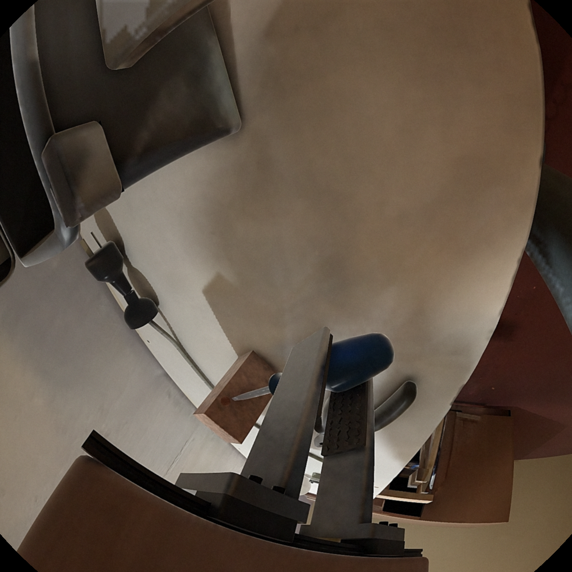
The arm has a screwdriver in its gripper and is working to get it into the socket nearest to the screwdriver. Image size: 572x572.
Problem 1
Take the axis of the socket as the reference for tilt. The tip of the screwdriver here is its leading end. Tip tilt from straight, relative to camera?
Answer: 2° toward the camera.

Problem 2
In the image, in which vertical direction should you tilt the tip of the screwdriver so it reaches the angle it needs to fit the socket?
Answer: Up

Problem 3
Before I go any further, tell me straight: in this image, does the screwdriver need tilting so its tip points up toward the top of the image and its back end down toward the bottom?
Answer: Yes

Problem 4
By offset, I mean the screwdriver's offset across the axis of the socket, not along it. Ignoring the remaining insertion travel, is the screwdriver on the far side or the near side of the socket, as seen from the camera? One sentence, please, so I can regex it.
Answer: It is on the far side.

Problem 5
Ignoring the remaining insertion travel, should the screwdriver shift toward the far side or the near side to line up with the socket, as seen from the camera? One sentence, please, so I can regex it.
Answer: It should shift toward the near side.
